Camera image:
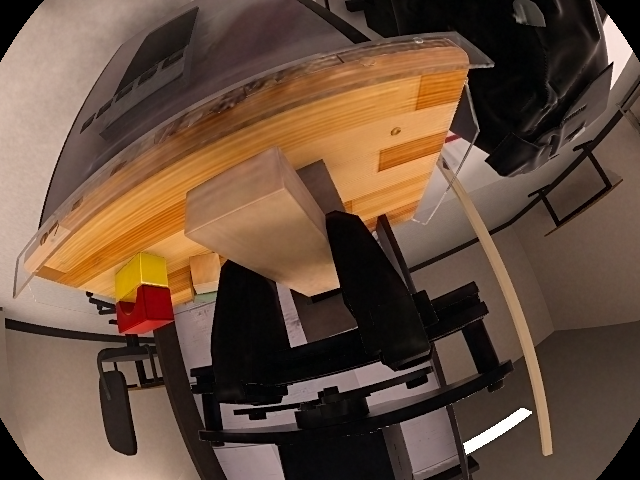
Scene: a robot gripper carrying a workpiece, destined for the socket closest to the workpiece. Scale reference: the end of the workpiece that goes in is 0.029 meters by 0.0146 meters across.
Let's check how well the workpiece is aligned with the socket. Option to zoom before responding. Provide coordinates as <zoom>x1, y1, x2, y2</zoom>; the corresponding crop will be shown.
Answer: <zoom>210, 180, 400, 370</zoom>
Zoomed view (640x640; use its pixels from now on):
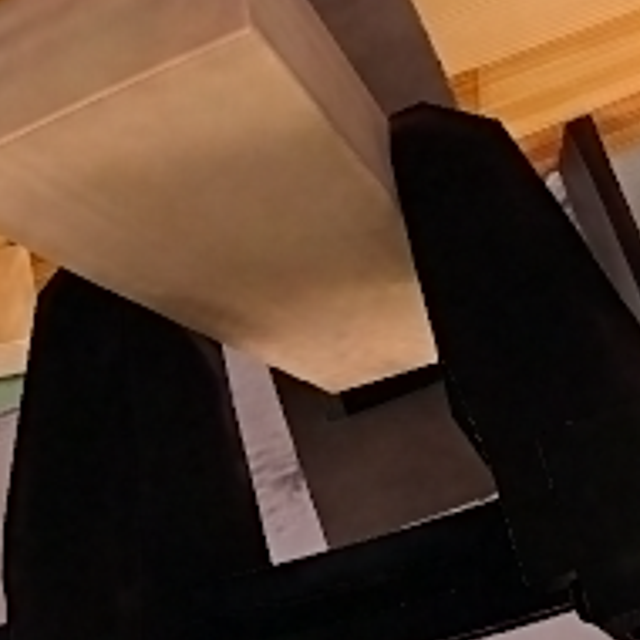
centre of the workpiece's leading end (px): (406,327)
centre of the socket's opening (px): (398,344)
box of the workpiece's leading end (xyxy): [314, 258, 504, 394]
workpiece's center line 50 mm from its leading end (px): (281,232)
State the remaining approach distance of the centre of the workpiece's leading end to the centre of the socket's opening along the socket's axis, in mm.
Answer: Can't tell exactly when looking along the axis: probably 0 to 14 mm. A side view would help.
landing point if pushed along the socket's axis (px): (408,329)
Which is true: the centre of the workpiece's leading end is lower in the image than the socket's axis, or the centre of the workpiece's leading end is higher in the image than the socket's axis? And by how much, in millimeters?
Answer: higher, 2 mm
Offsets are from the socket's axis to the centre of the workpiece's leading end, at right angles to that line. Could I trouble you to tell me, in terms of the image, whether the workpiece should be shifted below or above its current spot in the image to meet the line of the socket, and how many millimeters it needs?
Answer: Below, 2 mm
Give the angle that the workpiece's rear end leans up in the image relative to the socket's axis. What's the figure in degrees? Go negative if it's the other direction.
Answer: 3
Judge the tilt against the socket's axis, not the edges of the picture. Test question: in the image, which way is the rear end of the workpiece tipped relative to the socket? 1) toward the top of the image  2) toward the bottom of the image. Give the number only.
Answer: 1
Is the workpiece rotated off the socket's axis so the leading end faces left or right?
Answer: right
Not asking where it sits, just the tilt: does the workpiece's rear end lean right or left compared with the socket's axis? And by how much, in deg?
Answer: left, 4°
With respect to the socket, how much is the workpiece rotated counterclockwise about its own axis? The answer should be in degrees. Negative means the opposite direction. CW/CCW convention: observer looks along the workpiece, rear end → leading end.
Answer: -5
